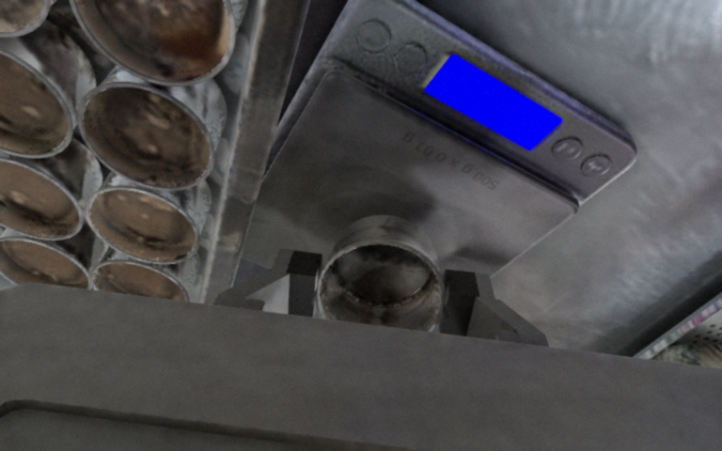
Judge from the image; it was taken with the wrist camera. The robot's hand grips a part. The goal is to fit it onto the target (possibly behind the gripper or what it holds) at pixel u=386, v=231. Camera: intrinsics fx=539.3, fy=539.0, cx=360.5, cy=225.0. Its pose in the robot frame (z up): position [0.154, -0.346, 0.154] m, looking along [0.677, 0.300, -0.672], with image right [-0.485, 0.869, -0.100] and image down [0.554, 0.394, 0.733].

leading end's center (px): [383, 261]
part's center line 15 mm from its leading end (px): [381, 283]
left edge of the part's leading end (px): [330, 256]
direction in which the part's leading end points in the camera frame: [0.08, -0.45, 0.89]
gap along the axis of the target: 13.8 mm
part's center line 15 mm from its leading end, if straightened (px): [380, 294]
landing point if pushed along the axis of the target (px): [385, 233]
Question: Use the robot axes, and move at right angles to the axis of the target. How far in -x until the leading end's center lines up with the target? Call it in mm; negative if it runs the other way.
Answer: 0.8
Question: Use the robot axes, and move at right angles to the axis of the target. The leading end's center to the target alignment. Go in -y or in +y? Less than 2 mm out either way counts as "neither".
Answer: neither
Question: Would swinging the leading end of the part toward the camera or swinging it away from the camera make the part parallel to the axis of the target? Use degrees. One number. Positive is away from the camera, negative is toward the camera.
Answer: -20.5
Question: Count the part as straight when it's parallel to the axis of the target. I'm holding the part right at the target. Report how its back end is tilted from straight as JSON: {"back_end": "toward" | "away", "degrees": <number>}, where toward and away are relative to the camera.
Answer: {"back_end": "toward", "degrees": 20.5}
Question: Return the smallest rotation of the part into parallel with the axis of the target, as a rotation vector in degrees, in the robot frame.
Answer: [-9, 18, 0]
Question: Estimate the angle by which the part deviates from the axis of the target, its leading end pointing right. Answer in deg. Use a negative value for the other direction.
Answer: -0.3
